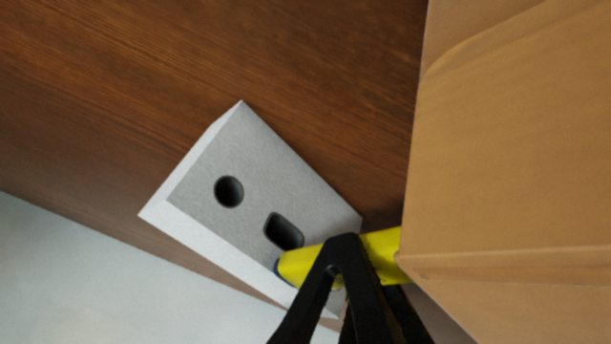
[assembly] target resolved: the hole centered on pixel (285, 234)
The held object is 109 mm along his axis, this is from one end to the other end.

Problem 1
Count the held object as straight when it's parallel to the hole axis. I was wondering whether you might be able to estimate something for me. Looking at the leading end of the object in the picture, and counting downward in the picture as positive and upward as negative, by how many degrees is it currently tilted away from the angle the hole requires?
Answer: +4°
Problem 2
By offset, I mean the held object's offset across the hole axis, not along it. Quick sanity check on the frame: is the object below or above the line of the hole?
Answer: Below
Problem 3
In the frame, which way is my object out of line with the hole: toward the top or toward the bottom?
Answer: bottom
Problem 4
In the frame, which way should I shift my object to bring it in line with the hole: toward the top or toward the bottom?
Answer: top
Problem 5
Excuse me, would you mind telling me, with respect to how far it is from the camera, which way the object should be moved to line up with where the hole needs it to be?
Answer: Farther from the camera
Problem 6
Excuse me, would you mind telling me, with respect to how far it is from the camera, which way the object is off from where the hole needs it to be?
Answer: Too near the camera
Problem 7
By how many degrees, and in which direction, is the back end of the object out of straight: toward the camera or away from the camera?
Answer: 6°, away from the camera
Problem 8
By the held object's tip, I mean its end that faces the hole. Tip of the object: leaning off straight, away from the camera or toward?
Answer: Toward
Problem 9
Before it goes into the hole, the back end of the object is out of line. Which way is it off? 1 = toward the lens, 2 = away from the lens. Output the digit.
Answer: 2
